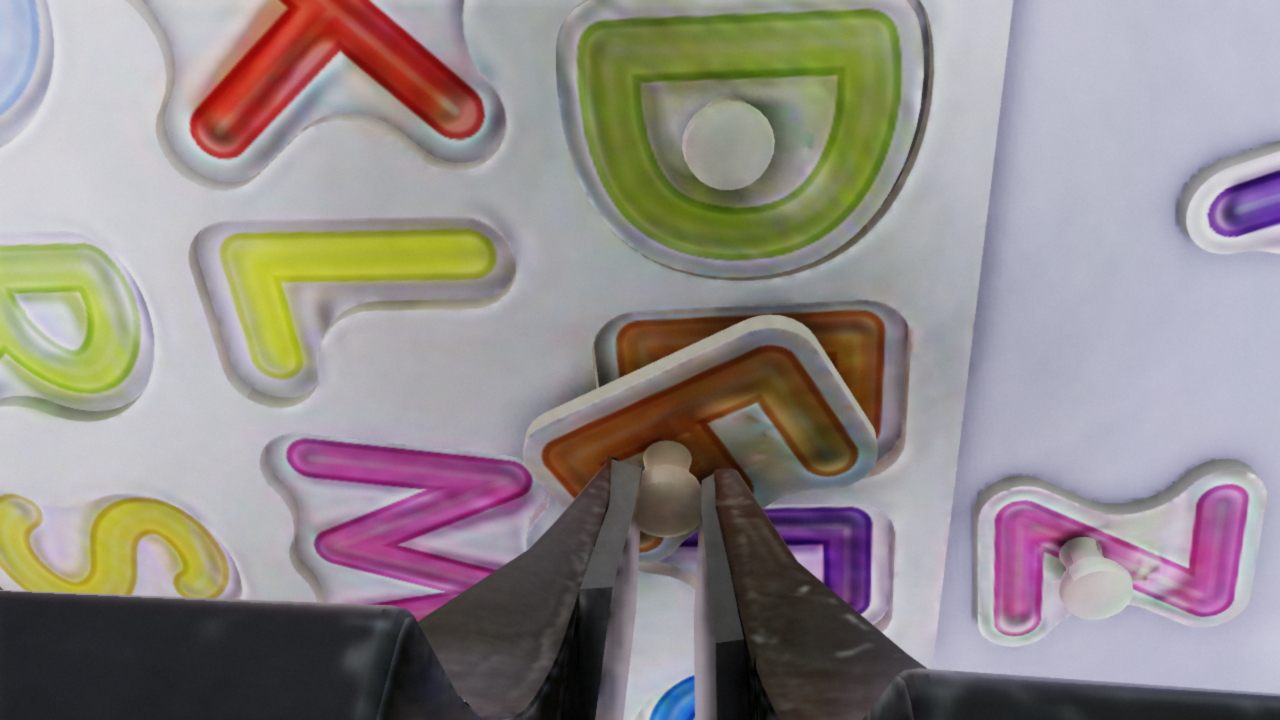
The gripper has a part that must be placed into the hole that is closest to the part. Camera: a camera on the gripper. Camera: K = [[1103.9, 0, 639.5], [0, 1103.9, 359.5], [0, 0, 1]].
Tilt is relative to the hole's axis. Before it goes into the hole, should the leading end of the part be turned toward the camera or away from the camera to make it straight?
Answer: away
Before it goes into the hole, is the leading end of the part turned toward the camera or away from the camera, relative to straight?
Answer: toward
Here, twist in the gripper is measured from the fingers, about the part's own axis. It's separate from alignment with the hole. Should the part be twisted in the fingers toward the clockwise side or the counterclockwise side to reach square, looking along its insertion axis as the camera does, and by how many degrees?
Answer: the clockwise side, 34 degrees
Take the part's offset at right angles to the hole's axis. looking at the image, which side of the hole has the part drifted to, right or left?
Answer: left
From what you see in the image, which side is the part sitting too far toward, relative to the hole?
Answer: The left
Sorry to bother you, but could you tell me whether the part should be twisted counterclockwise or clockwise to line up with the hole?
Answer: Clockwise
